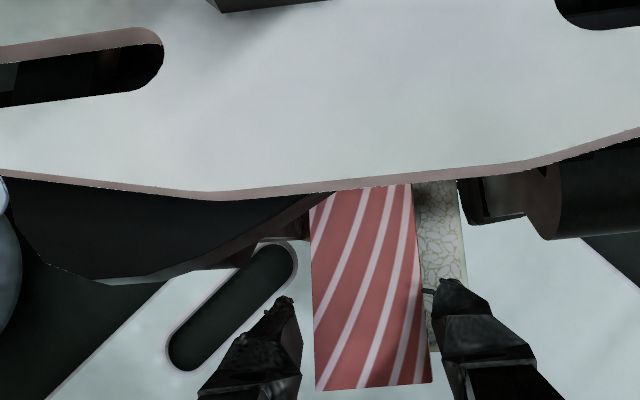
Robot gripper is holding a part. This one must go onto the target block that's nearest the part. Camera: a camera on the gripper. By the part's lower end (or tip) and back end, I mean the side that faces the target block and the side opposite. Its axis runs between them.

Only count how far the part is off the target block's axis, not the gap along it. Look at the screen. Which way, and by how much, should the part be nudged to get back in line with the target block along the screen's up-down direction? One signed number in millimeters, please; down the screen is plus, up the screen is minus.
-5 mm
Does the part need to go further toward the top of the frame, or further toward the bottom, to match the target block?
Further toward the top
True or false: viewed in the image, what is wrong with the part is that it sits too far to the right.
False
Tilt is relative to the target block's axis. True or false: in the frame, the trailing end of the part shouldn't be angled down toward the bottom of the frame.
False
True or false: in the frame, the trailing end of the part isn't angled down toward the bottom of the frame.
True
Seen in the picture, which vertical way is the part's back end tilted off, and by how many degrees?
Up, 5°
